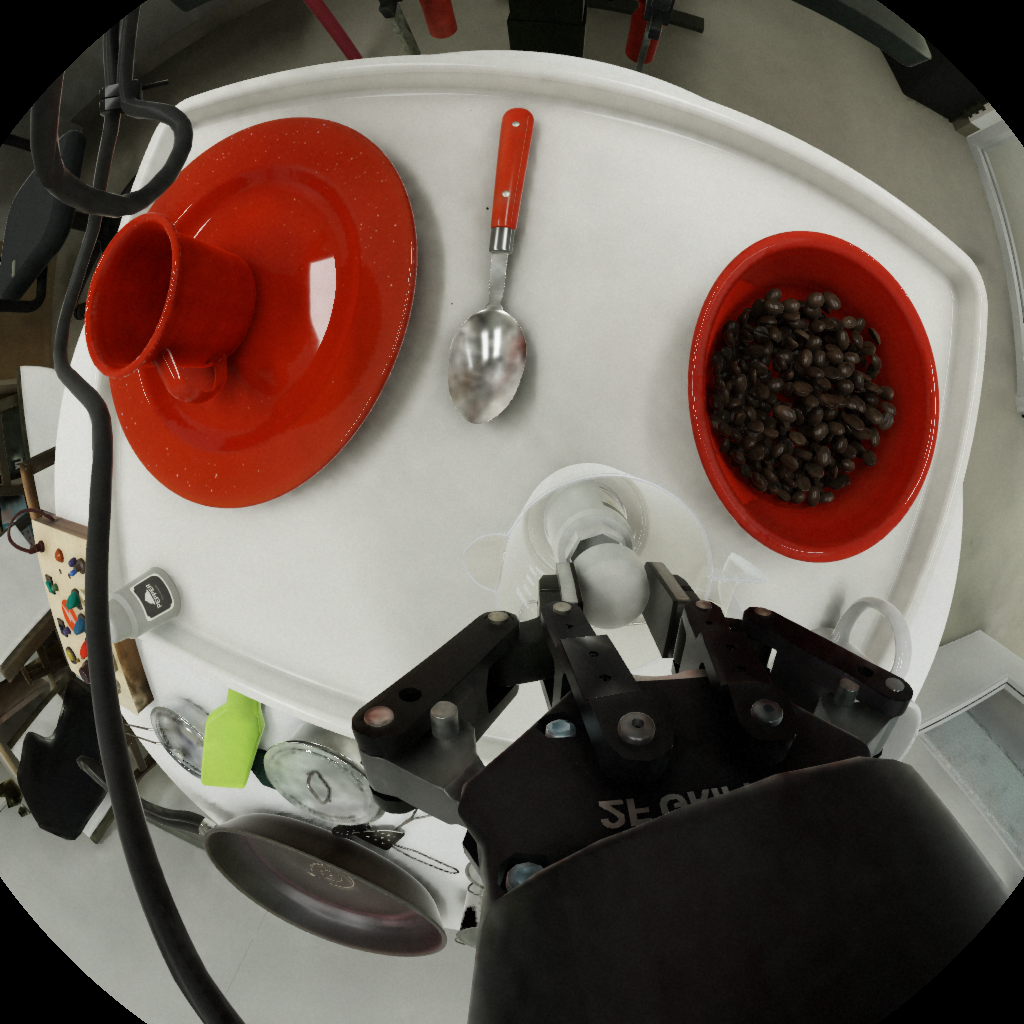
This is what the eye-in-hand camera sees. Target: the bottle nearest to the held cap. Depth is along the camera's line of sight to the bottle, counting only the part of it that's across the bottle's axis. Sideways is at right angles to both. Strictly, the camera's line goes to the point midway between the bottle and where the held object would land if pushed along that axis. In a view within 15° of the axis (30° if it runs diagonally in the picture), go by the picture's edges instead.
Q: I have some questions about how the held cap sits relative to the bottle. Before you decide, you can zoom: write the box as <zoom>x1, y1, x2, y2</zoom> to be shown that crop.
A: <zoom>530, 510, 670, 650</zoom>
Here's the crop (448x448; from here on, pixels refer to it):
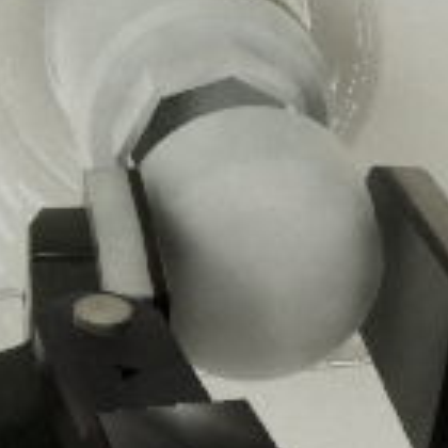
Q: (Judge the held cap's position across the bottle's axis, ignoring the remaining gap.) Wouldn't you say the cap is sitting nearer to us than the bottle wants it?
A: No
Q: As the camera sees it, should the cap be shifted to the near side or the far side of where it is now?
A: the near side
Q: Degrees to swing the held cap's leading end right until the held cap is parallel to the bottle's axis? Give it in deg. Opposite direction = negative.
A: 1.7
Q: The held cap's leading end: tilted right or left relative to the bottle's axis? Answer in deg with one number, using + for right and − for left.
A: -1.7
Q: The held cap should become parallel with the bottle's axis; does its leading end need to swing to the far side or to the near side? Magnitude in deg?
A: 1.8° to the far side
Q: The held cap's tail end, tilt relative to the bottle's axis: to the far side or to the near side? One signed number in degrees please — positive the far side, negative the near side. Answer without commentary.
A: 1.8
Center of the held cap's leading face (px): [245, 228]
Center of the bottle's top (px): [220, 166]
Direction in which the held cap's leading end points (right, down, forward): [0.04, -0.26, 0.96]
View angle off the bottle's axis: 21.7°
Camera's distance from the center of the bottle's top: 17.4 cm
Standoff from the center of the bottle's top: 0.4 cm
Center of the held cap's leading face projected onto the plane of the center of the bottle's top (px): [240, 216]
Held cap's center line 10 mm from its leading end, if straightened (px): [255, 262]
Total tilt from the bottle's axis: 2.5°
